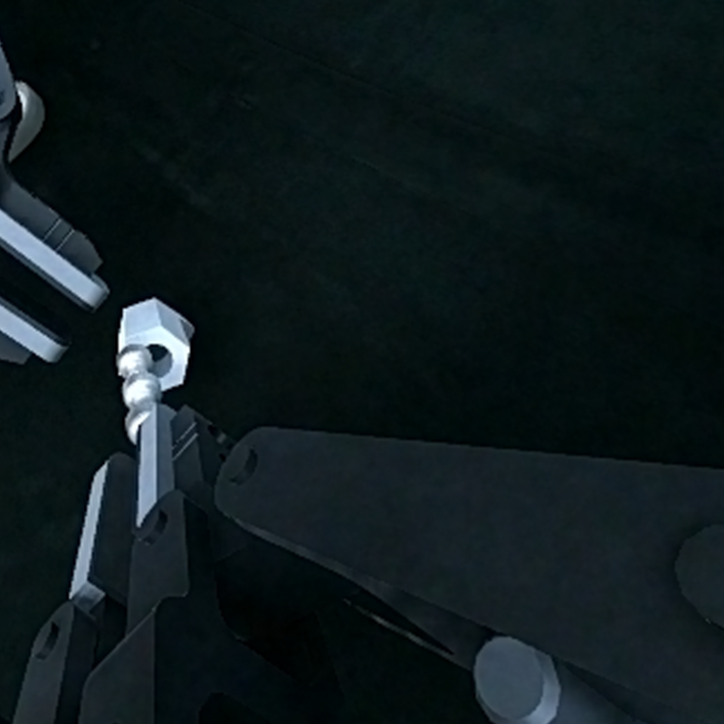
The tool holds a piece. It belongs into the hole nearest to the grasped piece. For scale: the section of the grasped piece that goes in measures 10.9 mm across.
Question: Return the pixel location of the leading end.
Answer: [133, 358]

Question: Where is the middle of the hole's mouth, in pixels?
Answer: [154, 361]

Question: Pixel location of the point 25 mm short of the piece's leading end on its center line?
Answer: [145, 406]

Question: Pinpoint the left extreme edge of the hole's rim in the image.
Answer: [136, 364]

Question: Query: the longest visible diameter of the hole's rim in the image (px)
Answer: 37 px

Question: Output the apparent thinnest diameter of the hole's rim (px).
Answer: 35 px

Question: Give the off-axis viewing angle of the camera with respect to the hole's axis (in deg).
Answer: 22.6°

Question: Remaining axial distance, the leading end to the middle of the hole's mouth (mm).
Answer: 2.0 mm

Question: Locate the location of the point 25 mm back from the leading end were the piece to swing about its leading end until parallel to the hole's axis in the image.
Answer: [136, 394]

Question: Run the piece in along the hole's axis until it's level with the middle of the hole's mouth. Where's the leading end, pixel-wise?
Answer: [133, 356]

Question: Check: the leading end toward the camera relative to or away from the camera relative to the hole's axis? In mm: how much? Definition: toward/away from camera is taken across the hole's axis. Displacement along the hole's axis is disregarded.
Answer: Toward, 2.7 mm

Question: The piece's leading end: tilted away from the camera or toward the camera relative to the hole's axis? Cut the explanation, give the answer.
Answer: Toward

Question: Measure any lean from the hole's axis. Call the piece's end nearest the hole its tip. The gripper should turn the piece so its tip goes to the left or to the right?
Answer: So the tip goes to the right.
